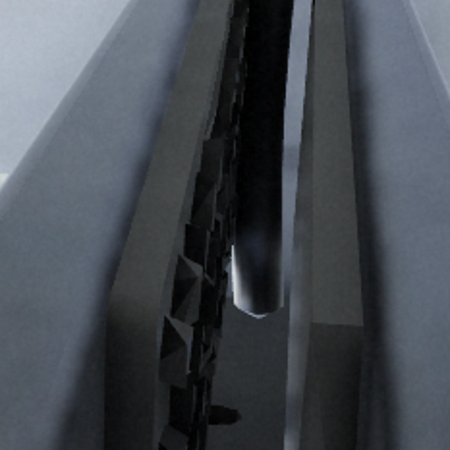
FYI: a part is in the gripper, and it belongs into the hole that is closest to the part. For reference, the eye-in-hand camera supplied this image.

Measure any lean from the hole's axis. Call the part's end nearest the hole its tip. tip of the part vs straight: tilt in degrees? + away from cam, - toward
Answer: +10°

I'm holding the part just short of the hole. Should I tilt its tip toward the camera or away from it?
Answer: Toward the camera.

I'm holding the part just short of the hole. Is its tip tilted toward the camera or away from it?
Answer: Away from the camera.

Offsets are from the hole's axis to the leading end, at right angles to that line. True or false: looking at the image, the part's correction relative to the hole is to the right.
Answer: False

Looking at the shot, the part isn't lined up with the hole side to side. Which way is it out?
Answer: Right

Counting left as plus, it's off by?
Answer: -4.1 mm
